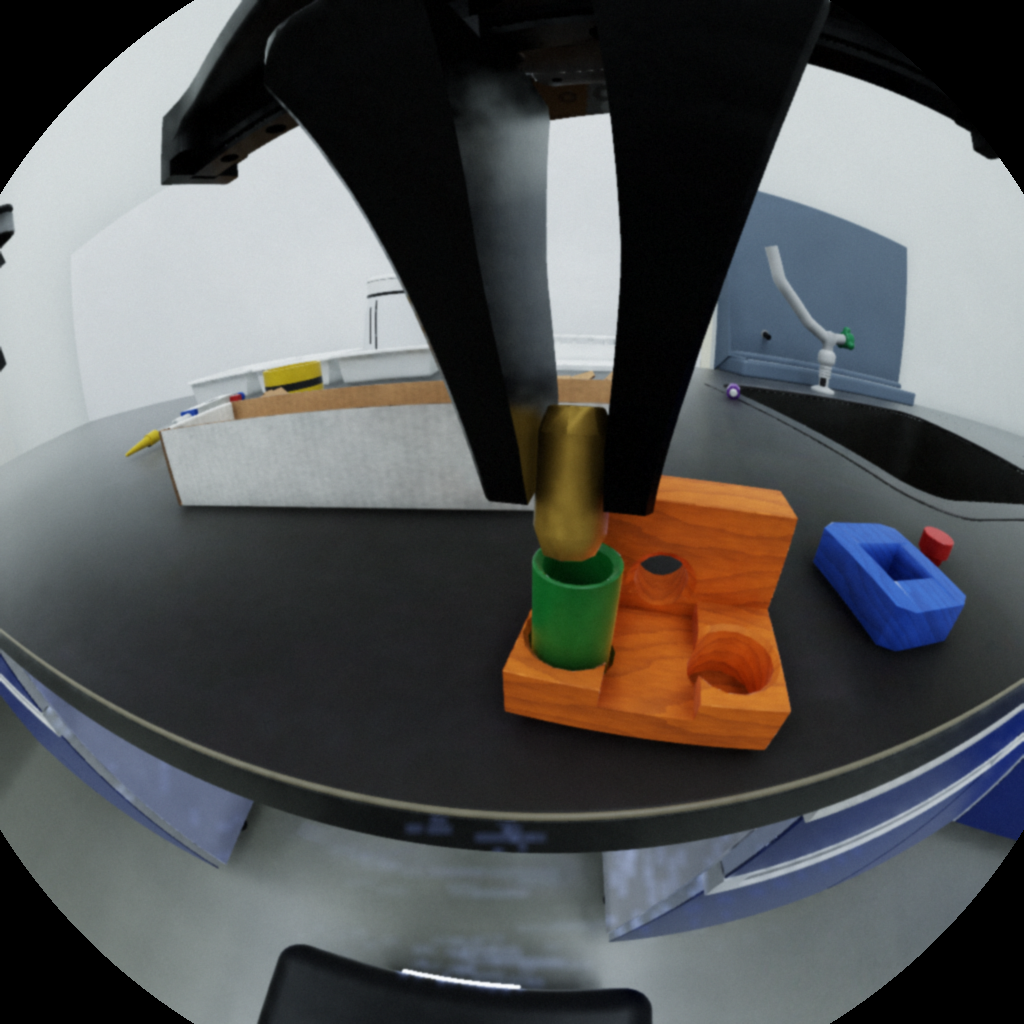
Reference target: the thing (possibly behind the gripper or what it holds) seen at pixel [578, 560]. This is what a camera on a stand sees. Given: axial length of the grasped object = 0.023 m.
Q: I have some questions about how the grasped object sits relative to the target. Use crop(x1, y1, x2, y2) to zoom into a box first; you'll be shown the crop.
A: crop(420, 330, 810, 720)
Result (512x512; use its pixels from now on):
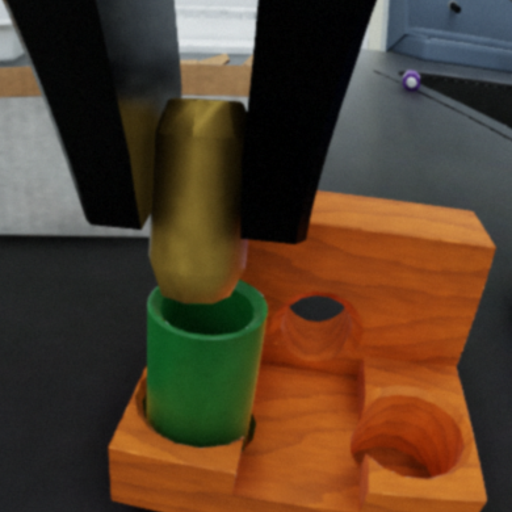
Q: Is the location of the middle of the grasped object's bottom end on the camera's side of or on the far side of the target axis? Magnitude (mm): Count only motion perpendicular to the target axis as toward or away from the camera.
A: 12.2 mm to the camera's side
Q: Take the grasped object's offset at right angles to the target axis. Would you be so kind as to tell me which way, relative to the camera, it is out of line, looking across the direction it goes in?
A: Toward the camera
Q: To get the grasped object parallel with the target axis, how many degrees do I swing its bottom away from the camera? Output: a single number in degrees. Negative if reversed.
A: 13
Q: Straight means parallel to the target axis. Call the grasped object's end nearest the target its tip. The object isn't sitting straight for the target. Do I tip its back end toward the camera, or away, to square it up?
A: Toward
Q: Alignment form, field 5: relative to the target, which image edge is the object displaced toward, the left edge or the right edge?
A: Left edge
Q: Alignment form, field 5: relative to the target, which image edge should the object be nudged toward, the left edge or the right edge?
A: Right edge
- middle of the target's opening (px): (208,302)
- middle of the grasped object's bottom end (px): (193,293)
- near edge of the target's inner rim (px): (206,332)
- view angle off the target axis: 57 degrees
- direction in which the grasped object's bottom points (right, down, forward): [-0.03, 0.97, 0.24]
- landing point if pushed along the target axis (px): (190,351)
